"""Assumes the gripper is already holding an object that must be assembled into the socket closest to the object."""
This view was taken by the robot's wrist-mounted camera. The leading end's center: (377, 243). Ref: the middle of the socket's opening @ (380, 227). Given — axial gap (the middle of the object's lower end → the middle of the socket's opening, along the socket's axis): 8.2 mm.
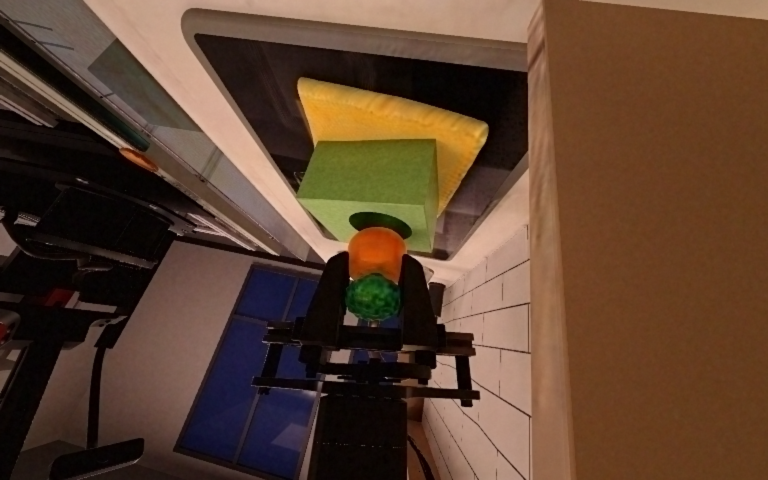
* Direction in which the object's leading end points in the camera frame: [0.03, -0.76, 0.65]
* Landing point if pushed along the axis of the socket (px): (380, 232)
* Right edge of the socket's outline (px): (411, 235)

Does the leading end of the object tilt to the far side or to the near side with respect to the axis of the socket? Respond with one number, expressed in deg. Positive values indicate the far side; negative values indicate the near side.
+21

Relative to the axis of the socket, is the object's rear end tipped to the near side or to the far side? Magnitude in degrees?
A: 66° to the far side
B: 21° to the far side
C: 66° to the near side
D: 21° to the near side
D

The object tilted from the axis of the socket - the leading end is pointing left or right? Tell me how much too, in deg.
7° left
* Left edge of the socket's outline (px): (348, 220)
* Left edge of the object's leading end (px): (351, 240)
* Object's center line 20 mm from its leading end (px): (376, 269)

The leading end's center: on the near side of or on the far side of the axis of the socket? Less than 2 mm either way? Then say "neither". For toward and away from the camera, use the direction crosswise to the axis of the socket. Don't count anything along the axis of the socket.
Far side

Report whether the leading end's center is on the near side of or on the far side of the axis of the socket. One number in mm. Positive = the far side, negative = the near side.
+7
